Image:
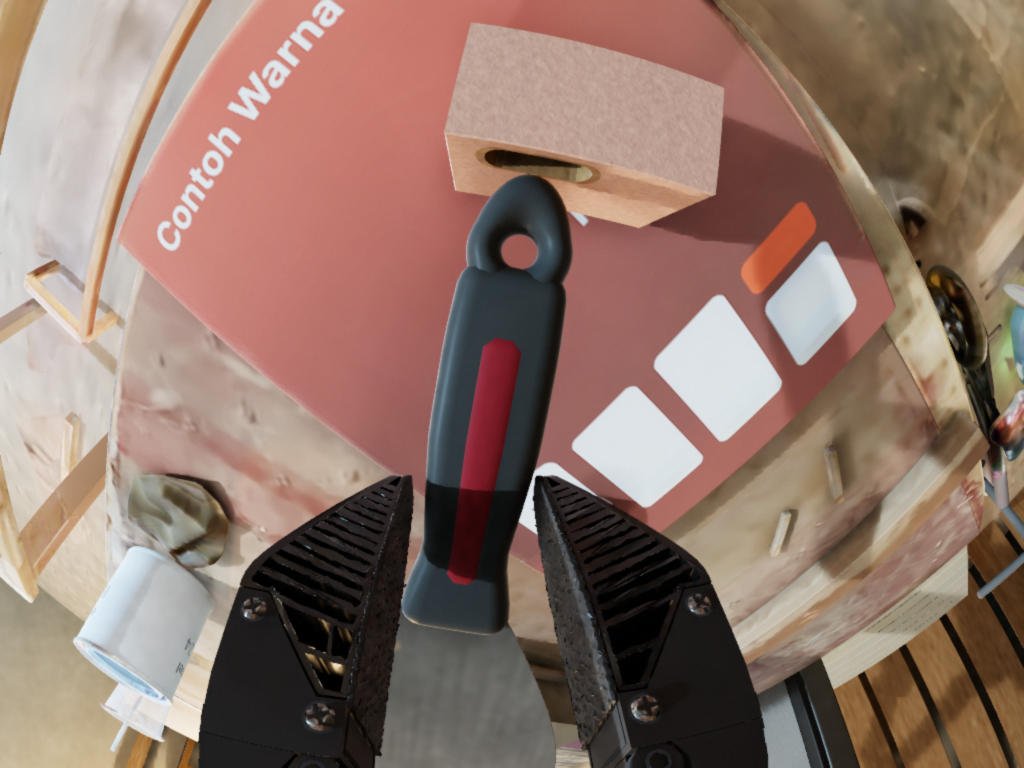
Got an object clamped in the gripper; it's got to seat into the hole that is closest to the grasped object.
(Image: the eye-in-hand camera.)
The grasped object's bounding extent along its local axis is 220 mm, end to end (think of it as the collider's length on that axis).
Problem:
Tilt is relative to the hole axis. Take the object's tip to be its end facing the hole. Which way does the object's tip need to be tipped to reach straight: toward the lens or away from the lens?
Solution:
Toward the lens, by 2°.
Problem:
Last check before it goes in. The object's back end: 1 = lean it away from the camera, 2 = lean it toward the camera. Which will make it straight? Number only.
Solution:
1
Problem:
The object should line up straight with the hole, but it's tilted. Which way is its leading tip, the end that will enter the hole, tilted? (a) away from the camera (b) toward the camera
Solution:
a
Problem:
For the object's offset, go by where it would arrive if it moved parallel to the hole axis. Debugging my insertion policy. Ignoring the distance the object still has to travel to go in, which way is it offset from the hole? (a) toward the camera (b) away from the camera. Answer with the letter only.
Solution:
b
